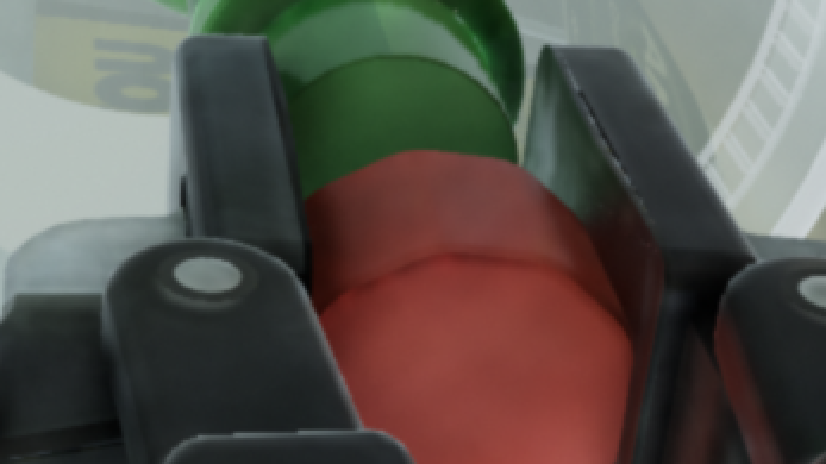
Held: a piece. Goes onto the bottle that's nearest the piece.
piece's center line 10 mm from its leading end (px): [450, 372]
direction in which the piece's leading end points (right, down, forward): [-0.01, -0.40, 0.92]
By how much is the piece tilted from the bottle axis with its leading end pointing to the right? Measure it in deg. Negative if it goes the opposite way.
0
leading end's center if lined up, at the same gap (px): [418, 272]
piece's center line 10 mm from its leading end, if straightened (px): [452, 375]
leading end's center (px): [426, 296]
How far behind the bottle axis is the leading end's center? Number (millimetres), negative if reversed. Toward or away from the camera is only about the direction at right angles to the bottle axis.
+2.1
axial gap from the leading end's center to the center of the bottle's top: 14.2 mm
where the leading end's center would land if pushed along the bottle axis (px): [393, 199]
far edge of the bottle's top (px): [422, 285]
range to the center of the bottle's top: 16.6 cm
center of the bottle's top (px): [386, 176]
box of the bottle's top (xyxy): [254, 56, 519, 290]
